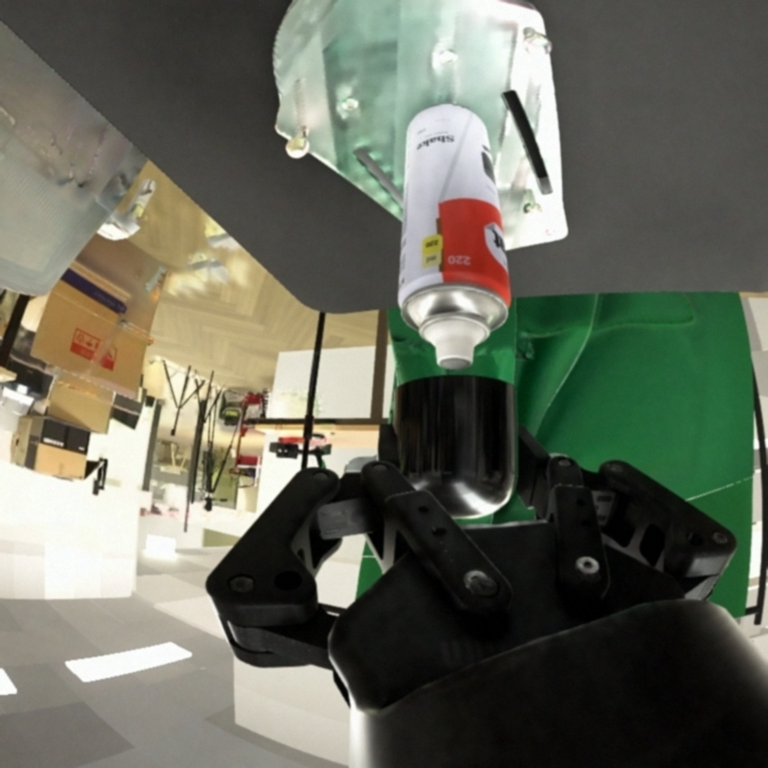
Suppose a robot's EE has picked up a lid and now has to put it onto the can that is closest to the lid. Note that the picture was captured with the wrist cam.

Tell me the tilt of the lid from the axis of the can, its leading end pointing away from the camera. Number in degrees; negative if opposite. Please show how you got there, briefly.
If it were straight, the lid would be seen about 74° from end-on
It's seen about 74° from end-on
Its tail end leans 74 - 74 = 0°
=> 0
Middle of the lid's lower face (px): (455, 393)
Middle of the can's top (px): (454, 364)
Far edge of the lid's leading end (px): (455, 408)
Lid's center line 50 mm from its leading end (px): (454, 510)
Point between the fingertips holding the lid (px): (449, 440)
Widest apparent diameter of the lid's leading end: 123 px
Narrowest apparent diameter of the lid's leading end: 34 px
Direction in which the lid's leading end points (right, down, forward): [0.04, -0.96, 0.29]
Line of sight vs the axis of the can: 69 degrees
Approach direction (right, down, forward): [0.06, -0.95, 0.30]
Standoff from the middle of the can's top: 12.7 mm
